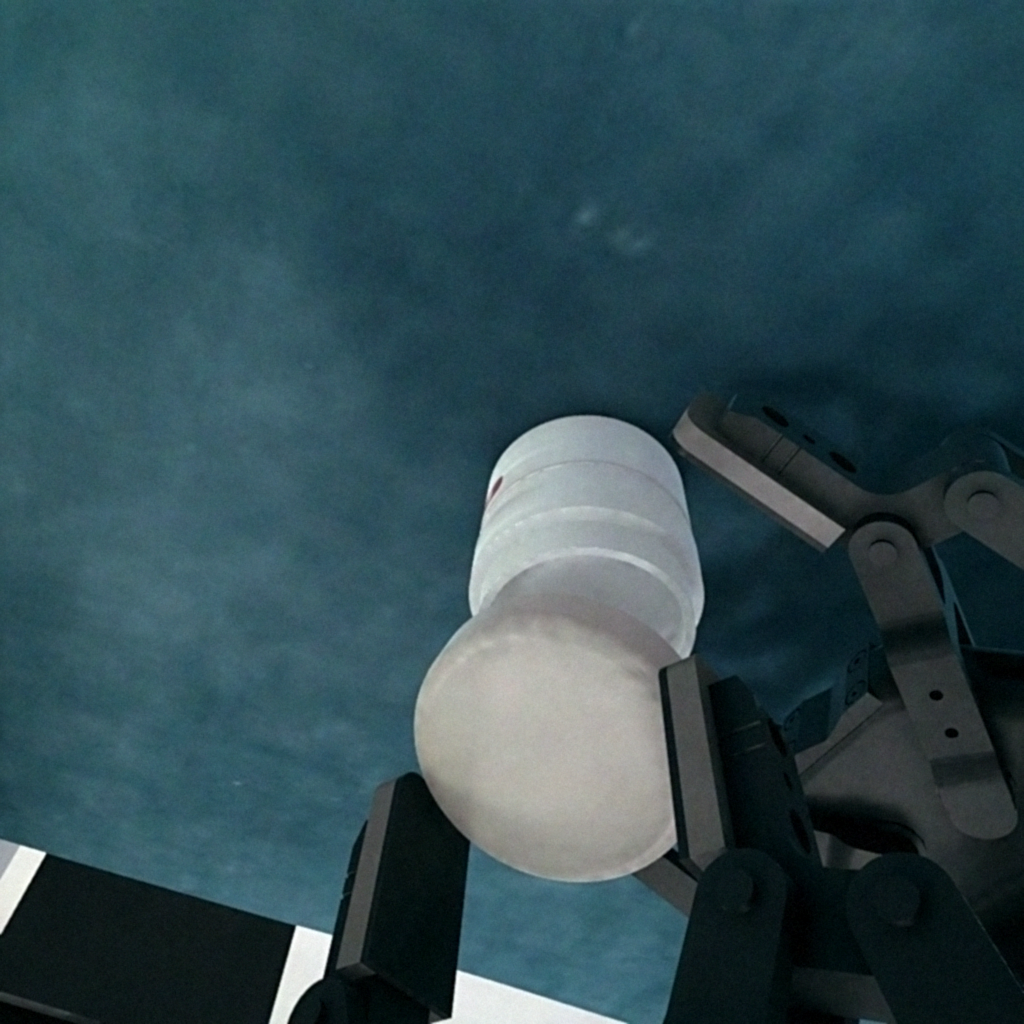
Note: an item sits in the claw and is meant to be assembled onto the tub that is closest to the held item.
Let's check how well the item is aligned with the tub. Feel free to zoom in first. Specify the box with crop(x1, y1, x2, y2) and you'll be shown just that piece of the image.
crop(270, 464, 830, 1024)
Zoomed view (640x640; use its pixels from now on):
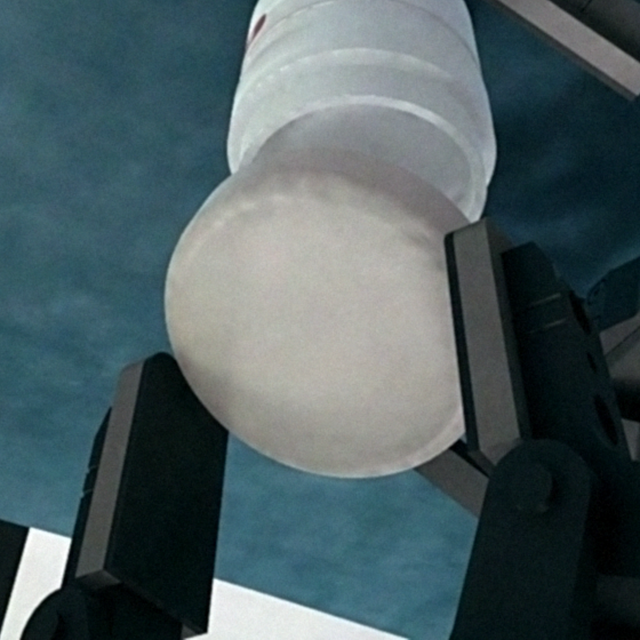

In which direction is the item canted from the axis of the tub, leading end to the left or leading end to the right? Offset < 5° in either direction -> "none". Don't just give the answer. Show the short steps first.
Leading end at (336, 299)
10 mm back along its center line: (322, 330)
If it were straight, that would be at (335, 347)
The difference has a component of 13.1 px to the left
At about 6.25 px/mm, that's 13.1 / 6.25 = 2.1 mm
Its rear end leans asin(2.1 / 10) = 12° that way, so its leading end points to the right
Answer: right

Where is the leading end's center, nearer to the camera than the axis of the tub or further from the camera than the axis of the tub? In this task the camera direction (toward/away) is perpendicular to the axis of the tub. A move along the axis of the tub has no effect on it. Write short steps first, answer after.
Leading end at (336, 299), tub at (360, 193)
Gap along the axis ≈ 16.1 mm
Pushed straight on, it lands at (338, 229)
Its miss has a component of 37.0 px further from the camera
Scale that way ≈ 4.01 px/mm
Offset = 37.0 / 4.01 = 9.2 mm
Answer: further

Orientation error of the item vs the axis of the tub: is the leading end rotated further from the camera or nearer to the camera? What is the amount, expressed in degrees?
further, 19°
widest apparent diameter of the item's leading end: 332 px
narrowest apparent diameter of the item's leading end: 280 px
